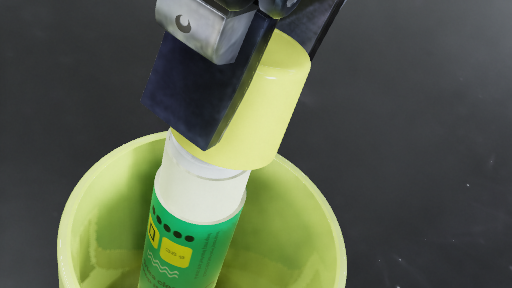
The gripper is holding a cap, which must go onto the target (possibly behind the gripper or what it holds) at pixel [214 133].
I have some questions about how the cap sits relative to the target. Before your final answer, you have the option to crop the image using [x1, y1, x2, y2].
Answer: [90, 60, 290, 260]
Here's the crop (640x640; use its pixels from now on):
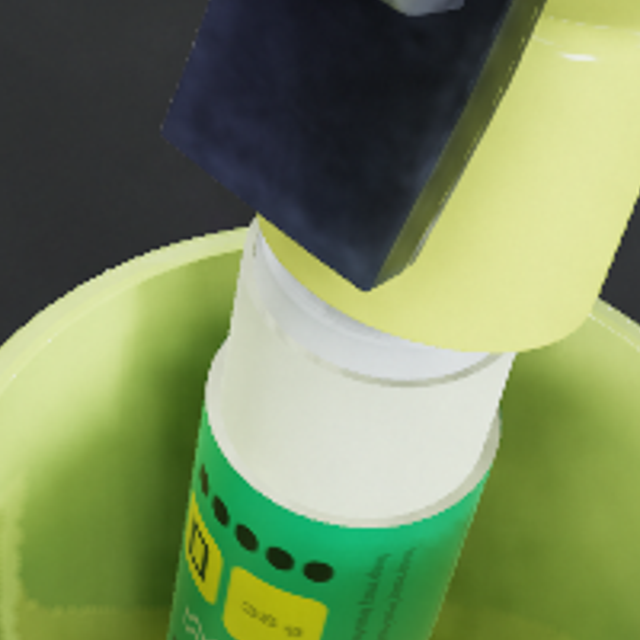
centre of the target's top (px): (398, 235)
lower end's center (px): (428, 242)
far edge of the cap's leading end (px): (447, 157)
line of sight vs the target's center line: 43.7°
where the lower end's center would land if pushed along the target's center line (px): (418, 280)

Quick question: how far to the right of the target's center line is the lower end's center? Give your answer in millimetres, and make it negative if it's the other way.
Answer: 3

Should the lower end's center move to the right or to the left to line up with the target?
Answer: left

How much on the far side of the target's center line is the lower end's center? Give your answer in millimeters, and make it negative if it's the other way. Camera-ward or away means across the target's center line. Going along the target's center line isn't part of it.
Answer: -5

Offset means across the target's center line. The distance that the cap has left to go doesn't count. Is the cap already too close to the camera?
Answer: Yes

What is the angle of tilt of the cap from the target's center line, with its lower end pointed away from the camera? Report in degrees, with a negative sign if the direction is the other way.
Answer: -14.2

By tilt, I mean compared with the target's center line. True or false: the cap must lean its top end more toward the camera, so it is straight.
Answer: True

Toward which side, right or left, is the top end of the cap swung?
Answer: right

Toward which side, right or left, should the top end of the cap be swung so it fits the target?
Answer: left
